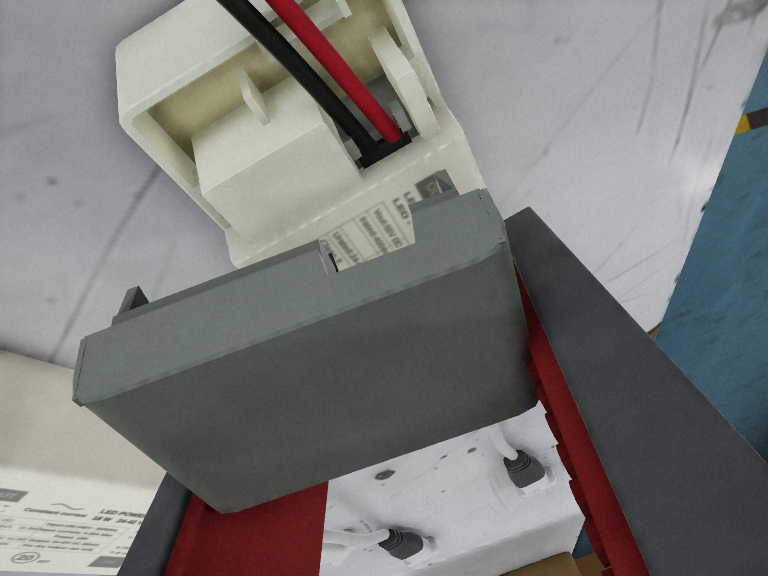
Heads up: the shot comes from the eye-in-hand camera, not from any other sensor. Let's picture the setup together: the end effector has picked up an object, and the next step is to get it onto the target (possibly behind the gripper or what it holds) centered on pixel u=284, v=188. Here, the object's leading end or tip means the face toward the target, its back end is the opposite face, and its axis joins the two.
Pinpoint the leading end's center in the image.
(320, 292)

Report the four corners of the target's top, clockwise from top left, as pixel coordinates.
(198, 195), (323, 120), (364, 181), (251, 248)

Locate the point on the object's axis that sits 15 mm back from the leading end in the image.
(338, 396)

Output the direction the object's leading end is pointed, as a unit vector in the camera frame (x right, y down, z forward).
[-0.19, -0.69, 0.70]

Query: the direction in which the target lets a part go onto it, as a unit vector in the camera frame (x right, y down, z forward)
[-0.30, -0.71, 0.63]

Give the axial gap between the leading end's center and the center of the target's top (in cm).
2.3 cm

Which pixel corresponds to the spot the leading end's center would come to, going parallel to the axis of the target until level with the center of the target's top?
(281, 174)

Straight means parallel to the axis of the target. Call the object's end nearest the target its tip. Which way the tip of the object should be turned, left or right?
It should be turned to the left.

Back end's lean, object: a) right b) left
b

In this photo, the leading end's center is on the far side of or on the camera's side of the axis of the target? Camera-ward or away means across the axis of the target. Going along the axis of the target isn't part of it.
Camera's side

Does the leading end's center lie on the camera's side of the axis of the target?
Yes

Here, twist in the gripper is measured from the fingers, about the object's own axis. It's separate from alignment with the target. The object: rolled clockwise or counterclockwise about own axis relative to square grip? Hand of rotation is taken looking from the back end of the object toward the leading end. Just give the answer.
Clockwise

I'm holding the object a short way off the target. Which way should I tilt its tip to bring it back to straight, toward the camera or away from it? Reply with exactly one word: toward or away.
toward

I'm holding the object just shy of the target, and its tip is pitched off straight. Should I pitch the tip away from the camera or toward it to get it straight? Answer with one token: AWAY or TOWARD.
TOWARD

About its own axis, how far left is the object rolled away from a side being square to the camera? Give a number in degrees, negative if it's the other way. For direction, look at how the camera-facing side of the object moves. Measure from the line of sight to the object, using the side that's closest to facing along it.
14.8

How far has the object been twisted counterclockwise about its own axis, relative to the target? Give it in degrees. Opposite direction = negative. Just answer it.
-8.1

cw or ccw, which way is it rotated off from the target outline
cw
